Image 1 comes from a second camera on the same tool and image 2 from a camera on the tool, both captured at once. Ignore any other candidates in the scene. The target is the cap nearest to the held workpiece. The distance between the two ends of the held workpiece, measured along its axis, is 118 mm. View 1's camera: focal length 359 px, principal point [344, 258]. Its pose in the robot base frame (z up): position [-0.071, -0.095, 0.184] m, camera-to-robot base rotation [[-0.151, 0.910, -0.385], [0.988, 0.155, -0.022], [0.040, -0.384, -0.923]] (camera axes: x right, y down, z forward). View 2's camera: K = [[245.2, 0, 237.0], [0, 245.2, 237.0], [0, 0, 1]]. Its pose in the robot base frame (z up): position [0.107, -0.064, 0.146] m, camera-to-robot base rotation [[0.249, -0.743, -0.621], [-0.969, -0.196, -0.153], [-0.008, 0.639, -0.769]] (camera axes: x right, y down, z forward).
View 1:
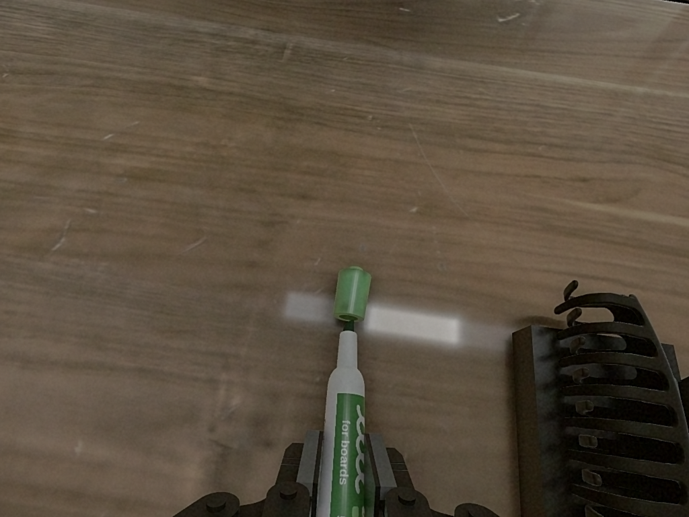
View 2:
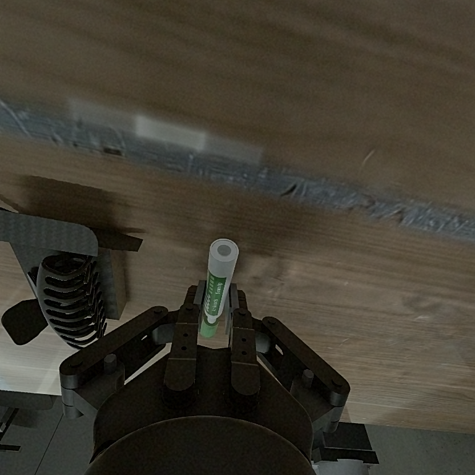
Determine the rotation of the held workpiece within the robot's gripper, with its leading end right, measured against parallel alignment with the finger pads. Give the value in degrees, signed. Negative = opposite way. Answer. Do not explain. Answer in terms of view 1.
0
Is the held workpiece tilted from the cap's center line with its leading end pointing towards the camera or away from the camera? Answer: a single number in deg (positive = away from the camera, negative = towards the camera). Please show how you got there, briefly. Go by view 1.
If it were straight, the held workpiece would be seen about 77° from end-on
It's seen about 68° from end-on
Its back end leans 77 - 68 = 9° towards the camera, so its leading end points away from the camera
Answer: 9
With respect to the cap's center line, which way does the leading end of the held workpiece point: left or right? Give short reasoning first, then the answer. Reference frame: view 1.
Leading end at [350, 320]
50 mm back along its center line: [346, 435]
If it were straight, that would be at [333, 435]
The difference has a component of 11.9 px right
At about 2.42 px/mm, that's 11.9 / 2.42 = 4.9 mm
Its back end leans asin(4.9 / 50) = 6° that way, so its leading end points left
Answer: left
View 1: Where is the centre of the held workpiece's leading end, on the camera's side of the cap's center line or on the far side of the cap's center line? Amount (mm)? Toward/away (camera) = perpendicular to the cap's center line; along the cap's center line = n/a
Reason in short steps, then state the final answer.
View 1: leading end at [350, 320], cap at [348, 317]
View 2: leading end at [210, 322], cap at [211, 319]
Let g be the gap along the axis, d the offset away from view 1's camera, and s the offset to the right in view 1
s ≈ 1.3 mm
In view 1 it looks 1.0 mm out along the axis: 0.97 g + 0.24 d = 1.0
In view 2 it looks -3.4 mm out along the axis: 0.53 g + 0.83 d - 0.19 s = -3.4
Solving: g = 2.3 mm, d = -5.3 mm
Answer: 5.3 mm to the camera's side
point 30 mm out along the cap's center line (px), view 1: [339, 380]
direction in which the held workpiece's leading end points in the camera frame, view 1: [0.05, -0.85, 0.53]
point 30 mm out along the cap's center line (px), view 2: [217, 301]
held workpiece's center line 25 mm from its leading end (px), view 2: [212, 311]
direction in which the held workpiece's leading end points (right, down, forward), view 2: [-0.15, 0.64, 0.75]
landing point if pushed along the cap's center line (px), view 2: [209, 323]
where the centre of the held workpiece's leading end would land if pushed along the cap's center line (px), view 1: [351, 315]
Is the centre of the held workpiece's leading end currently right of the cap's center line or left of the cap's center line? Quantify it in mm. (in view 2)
0.0 mm
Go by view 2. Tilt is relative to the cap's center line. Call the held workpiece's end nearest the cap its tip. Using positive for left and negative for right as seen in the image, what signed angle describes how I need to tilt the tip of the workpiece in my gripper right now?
3°
